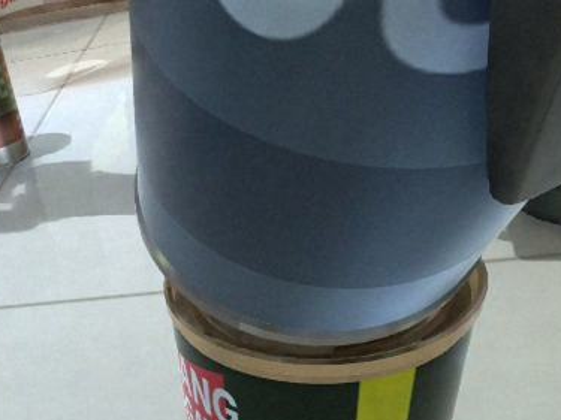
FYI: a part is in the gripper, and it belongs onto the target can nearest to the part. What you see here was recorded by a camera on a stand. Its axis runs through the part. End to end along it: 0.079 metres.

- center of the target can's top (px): (313, 266)
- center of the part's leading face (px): (303, 194)
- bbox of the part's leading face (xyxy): [134, 74, 482, 347]
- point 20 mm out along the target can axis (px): (317, 153)
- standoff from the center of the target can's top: 14 mm
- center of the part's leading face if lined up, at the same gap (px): (316, 190)
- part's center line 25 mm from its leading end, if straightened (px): (306, 17)
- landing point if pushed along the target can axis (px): (302, 271)

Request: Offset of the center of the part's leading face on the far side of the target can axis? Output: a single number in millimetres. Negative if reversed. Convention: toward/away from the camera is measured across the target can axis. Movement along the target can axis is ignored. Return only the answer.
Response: -1

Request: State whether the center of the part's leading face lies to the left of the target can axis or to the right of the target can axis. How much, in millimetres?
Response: left, 2 mm

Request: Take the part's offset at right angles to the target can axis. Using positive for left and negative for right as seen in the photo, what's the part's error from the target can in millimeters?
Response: +2 mm

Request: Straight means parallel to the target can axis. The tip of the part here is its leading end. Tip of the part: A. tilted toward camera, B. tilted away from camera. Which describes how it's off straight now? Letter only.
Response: B

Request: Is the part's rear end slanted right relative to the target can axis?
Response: yes

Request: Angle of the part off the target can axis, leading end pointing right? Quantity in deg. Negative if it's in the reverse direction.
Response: -12
